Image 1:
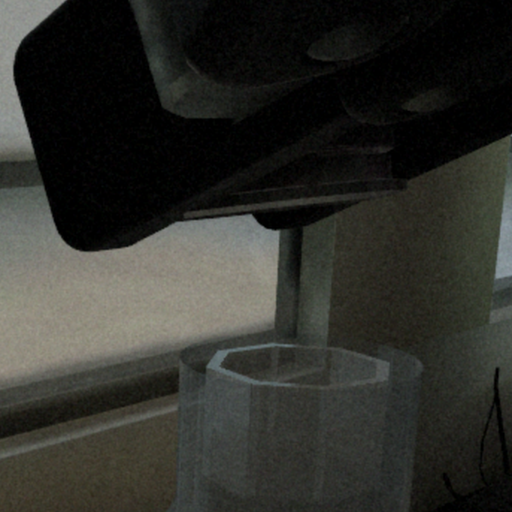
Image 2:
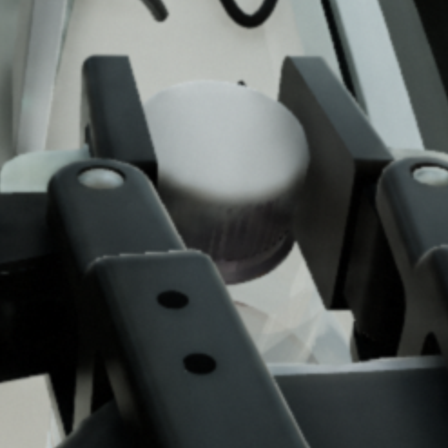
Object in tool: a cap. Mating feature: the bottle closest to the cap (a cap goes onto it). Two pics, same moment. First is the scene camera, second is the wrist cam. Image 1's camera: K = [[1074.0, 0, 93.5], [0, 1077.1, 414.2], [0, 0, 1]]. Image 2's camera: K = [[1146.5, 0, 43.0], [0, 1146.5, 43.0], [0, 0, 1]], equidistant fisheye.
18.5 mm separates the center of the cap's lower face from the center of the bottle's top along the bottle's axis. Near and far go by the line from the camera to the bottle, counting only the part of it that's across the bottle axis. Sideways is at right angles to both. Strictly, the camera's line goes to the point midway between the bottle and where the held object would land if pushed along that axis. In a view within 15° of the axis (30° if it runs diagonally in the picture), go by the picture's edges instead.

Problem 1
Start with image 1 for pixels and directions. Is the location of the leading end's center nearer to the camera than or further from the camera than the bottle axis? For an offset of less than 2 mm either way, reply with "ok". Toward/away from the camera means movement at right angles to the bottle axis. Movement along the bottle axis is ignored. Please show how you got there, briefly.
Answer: Image 1: leading end at [266, 210], bottle at [298, 364]
Image 2: leading end at [205, 218], bottle at [254, 262]
Let g be the gap along the axis, d the offset away from image 1's camera, and s the offset to the right in image 1
s ≈ -4.4 mm
In image 1 it looks 15.2 mm out along the axis: 0.97 g + 0.24 d = 15.2
In image 2 it looks 3.8 mm out along the axis: 0.56 g + 0.73 d - 0.38 s = 3.8
Solving: g = 18.5 mm, d = -11.2 mm
Answer: nearer

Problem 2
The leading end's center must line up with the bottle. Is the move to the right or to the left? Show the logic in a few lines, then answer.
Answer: Leading end at [266, 210], bottle at [298, 364]
Gap along the axis ≈ 18.5 mm
Pushed straight on, it lands at [257, 388]
Its miss has a component of 40.1 px to the left
Scale that way ≈ 9.2 px/mm
Offset = 40.1 / 9.2 = 4.4 mm
Answer: right

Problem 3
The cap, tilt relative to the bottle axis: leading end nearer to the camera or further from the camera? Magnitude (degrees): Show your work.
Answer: If it were straight, the cap would be seen about 84° from end-on
It's seen about 91° from end-on
Its top leans 91 - 84 = 7° further from the camera, so its leading end points nearer to the camera
Answer: 7° nearer
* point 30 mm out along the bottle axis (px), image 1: [315, 91]
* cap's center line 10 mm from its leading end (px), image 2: [214, 168]
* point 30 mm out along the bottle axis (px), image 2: [293, 150]
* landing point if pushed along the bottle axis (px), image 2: [187, 282]

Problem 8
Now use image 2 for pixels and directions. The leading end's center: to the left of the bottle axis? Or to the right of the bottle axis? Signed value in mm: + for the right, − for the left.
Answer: -9.4

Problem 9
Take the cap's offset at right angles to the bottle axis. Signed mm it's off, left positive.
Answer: 9.4 mm
